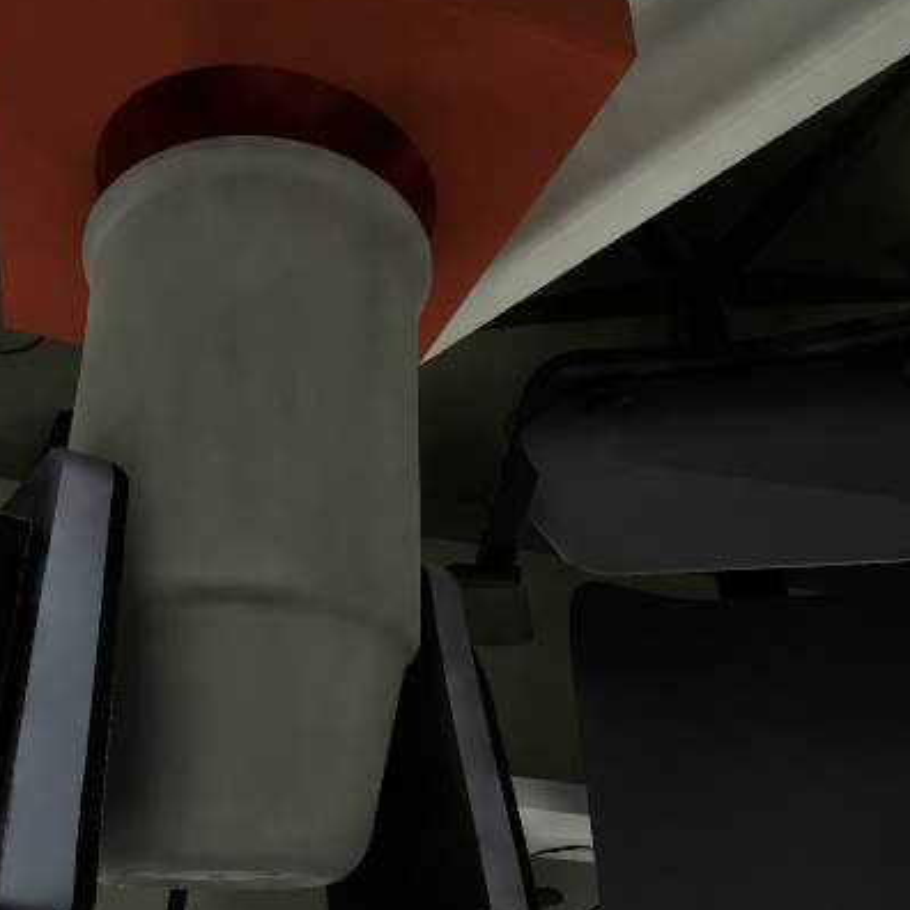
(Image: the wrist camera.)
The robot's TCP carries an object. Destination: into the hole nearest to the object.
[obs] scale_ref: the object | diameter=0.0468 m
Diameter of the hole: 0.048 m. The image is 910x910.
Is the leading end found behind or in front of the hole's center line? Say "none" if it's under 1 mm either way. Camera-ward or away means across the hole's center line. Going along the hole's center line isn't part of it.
Behind

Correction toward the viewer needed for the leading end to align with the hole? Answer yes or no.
Yes

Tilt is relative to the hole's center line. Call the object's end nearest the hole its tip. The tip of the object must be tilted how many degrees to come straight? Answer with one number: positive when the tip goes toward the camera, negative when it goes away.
+4°

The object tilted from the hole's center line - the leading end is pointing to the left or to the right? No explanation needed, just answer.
Left

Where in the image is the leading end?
(260, 269)

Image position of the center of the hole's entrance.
(266, 208)

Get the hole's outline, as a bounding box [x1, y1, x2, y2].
[94, 65, 435, 310]

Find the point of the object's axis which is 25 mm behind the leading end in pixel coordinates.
(249, 424)

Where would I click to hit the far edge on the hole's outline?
(249, 306)

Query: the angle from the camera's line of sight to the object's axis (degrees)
48 degrees

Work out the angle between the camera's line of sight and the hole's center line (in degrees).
47 degrees

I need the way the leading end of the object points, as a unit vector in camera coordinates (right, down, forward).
[-0.01, -0.82, 0.58]

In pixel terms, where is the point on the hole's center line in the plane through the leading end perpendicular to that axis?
(257, 258)

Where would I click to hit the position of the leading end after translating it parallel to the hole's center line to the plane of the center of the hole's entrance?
(269, 219)
